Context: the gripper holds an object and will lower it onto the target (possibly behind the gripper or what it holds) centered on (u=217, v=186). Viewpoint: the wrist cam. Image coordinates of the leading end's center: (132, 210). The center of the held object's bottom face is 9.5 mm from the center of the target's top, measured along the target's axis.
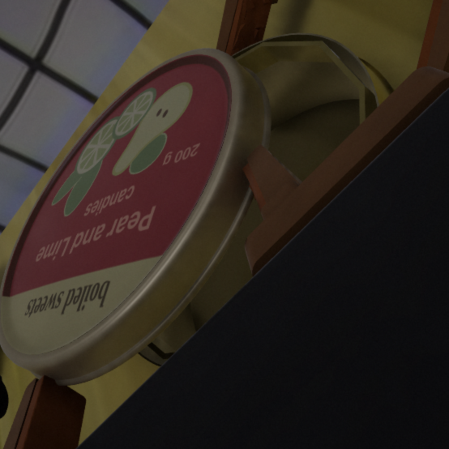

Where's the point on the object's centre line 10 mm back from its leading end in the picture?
(104, 191)
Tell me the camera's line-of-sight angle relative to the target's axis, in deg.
54.1
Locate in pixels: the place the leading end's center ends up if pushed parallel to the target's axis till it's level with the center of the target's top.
(158, 223)
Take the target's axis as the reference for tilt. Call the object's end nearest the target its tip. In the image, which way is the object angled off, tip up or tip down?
Tip down
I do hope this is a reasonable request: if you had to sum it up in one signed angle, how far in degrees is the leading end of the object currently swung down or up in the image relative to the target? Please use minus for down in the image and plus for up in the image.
-6.2°
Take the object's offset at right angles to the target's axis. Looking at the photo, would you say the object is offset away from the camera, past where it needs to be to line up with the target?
Yes
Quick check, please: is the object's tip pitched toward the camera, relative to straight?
Yes
